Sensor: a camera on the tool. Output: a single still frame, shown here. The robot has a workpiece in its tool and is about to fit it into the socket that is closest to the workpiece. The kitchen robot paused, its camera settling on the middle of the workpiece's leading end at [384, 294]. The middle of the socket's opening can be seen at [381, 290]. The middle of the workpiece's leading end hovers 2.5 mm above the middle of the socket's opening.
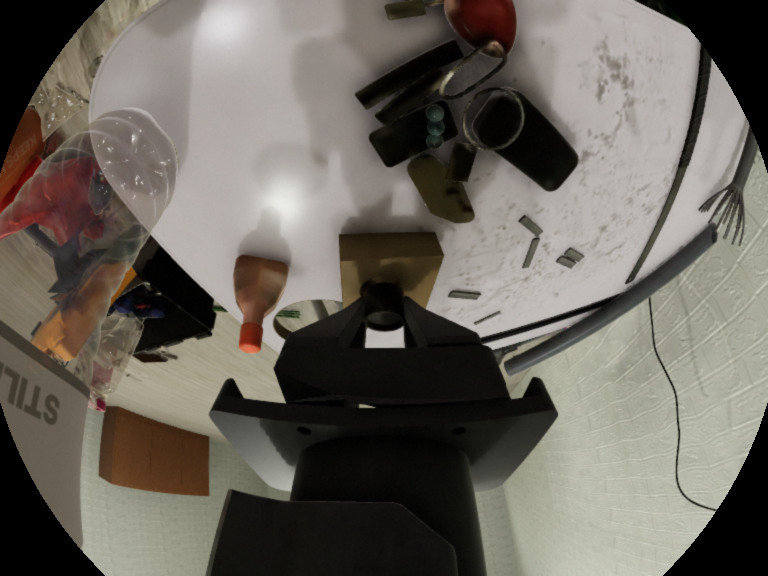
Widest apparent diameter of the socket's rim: 44 px
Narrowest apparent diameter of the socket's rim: 26 px
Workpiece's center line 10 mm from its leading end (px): [384, 308]
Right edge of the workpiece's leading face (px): [404, 292]
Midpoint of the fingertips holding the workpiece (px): [384, 305]
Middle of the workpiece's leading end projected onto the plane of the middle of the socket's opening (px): [383, 290]
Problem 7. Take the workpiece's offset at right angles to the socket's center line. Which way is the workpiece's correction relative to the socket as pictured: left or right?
Left
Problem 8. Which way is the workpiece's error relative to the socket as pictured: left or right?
Right
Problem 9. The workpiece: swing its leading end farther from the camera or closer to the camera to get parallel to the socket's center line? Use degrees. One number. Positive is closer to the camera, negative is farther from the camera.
0
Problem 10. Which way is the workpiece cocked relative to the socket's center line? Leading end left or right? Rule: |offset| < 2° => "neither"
Right
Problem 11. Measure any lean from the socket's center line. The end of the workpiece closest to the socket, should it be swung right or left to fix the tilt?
It should be swung left.
